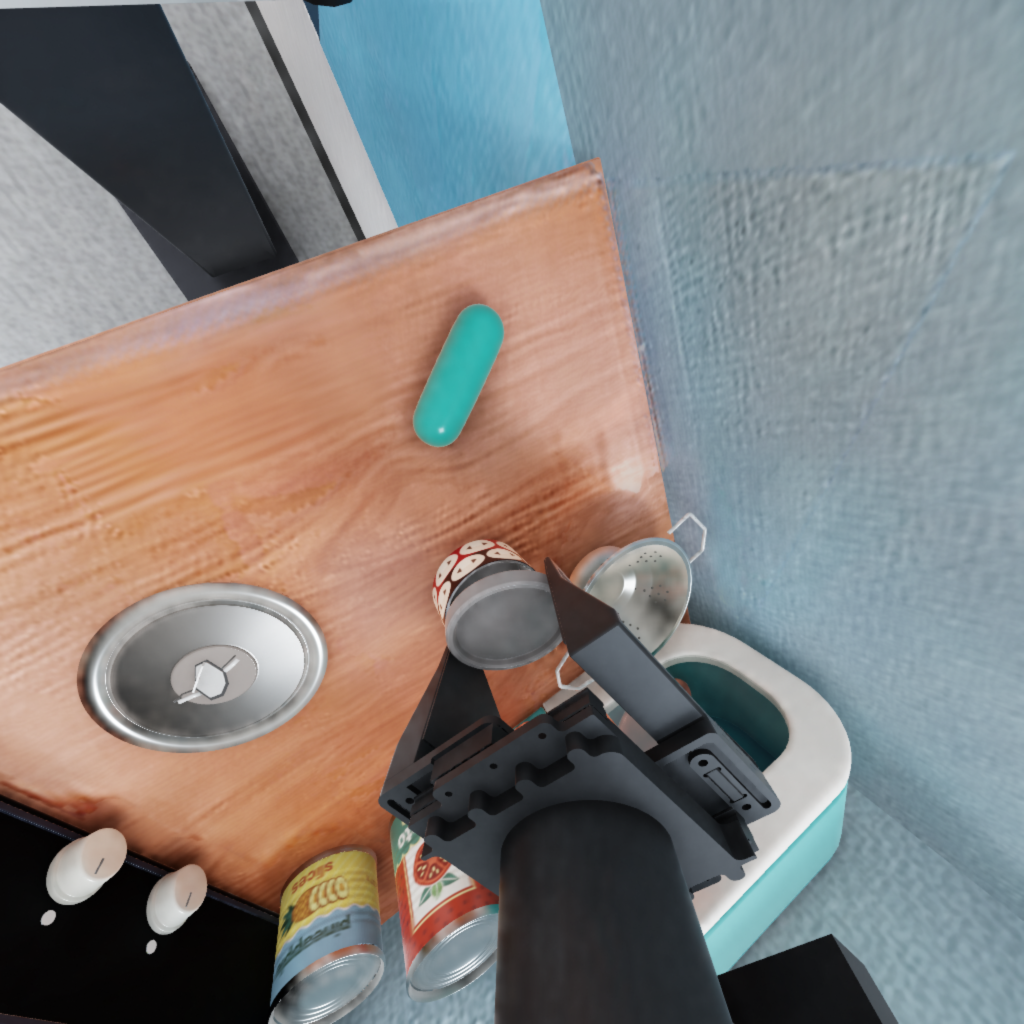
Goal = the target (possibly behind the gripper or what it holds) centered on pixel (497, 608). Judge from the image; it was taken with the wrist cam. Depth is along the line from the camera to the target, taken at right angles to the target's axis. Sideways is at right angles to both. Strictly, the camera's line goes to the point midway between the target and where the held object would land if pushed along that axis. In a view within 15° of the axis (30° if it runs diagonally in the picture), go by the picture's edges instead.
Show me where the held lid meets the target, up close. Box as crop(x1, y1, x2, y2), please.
crop(360, 480, 620, 740)
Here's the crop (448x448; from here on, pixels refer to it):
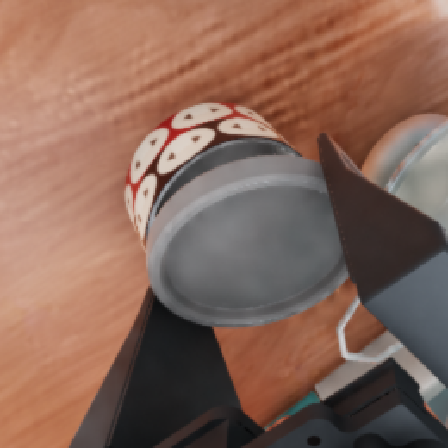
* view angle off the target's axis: 39.9 deg
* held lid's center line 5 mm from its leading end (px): [259, 248]
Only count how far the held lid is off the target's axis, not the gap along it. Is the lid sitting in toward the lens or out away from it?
in
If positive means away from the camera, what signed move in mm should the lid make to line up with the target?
+7.1 mm
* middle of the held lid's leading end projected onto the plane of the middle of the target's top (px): [232, 203]
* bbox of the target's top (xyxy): [145, 135, 317, 300]
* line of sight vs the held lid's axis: 50.6 deg
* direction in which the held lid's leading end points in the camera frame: [-0.21, -0.54, 0.81]
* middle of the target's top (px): [236, 221]
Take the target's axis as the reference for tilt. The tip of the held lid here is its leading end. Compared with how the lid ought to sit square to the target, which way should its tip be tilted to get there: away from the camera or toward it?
Away from the camera
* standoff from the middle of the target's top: 19.3 mm
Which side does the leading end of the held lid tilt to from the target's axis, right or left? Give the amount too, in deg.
right, 16.4 deg
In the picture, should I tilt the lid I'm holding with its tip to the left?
Yes
